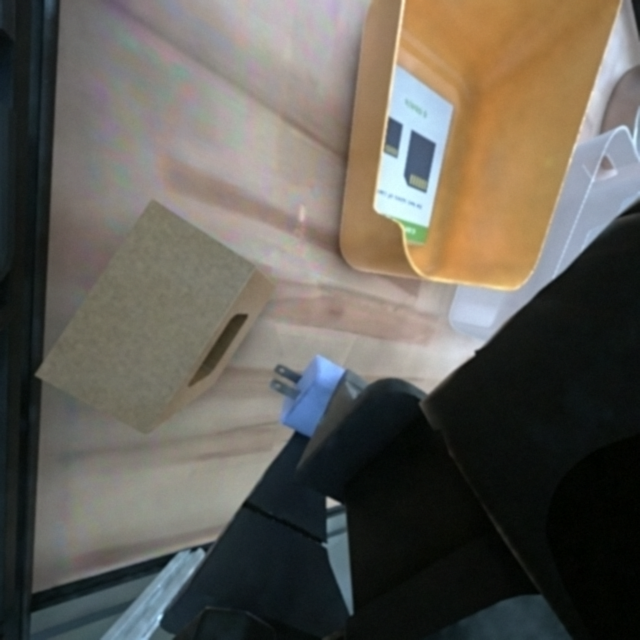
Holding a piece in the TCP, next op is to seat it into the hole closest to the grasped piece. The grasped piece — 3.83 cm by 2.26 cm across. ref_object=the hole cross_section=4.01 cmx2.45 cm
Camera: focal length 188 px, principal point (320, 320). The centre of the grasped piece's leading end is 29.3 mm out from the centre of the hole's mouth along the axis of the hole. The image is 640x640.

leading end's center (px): (273, 373)
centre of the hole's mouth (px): (221, 347)
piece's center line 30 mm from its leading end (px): (319, 398)

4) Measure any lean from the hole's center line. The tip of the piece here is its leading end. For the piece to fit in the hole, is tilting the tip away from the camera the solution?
Yes

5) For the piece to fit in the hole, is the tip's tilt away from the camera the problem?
No

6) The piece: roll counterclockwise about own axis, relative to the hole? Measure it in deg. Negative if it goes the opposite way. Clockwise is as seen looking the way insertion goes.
17
